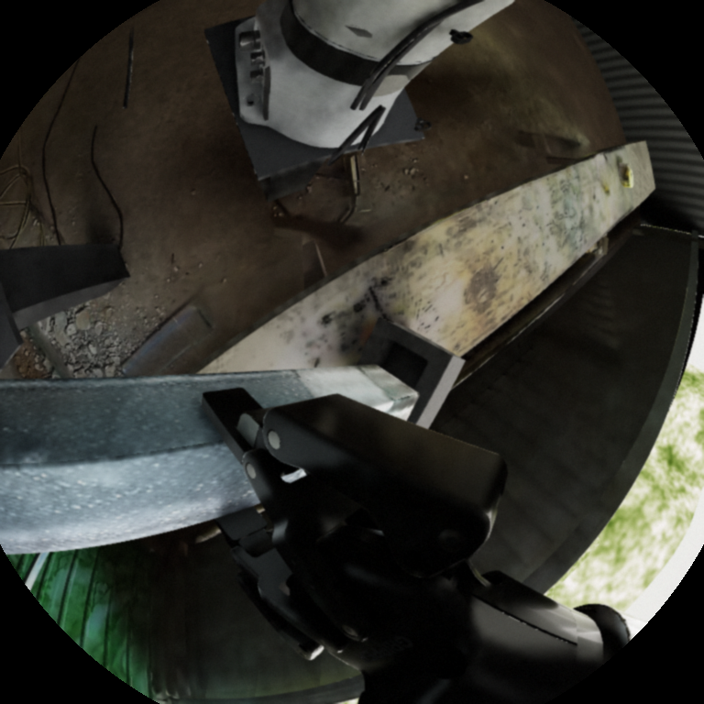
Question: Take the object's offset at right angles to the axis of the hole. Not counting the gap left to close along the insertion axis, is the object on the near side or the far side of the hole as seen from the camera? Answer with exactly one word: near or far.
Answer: near

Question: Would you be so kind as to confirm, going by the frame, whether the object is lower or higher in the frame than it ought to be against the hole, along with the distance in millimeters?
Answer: Lower, 27.2 mm

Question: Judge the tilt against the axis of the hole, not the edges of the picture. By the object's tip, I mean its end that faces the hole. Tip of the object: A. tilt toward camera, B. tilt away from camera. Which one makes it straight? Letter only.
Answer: A

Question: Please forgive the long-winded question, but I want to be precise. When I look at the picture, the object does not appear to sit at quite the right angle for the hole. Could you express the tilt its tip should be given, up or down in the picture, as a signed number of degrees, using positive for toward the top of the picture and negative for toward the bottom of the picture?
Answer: -8°
